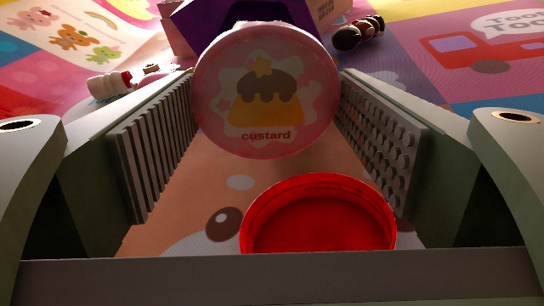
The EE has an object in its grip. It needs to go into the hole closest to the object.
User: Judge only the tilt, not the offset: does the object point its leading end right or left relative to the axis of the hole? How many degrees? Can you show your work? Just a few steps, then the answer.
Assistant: Leading end at (260, 59)
30 mm back along its center line: (264, 89)
If it were straight, that would be at (262, 85)
The difference has a component of 1.8 px right
At about 2.43 px/mm, that's 1.8 / 2.43 = 0.7 mm
Its back end leans asin(0.7 / 30) = 1° that way, so its leading end points left
Final answer: Left, 1°
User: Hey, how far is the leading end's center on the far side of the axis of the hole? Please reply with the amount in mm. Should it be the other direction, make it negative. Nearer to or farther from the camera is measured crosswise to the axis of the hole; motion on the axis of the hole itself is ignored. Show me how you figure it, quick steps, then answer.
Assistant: Leading end at (260, 59), hole at (259, 46)
Gap along the axis ≈ 23.3 mm
Pushed straight in, it lands at (258, 45)
Its miss has a component of 1.3 px to the near side
Scale that way ≈ 1.83 px/mm
Offset = 1.3 / 1.83 = 0.7 mm
Final answer: -0.7
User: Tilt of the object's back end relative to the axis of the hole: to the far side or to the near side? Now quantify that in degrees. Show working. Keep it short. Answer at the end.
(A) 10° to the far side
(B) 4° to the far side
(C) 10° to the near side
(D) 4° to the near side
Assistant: If it were straight, the object would be seen about 19° from end-on
It's seen about 23° from end-on
Its back end leans 23 - 19 = 4° to the far side, so its leading end points to the near side
Final answer: B
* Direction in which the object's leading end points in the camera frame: [-0.09, -0.65, 0.76]
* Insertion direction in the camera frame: [-0.06, -0.61, 0.79]
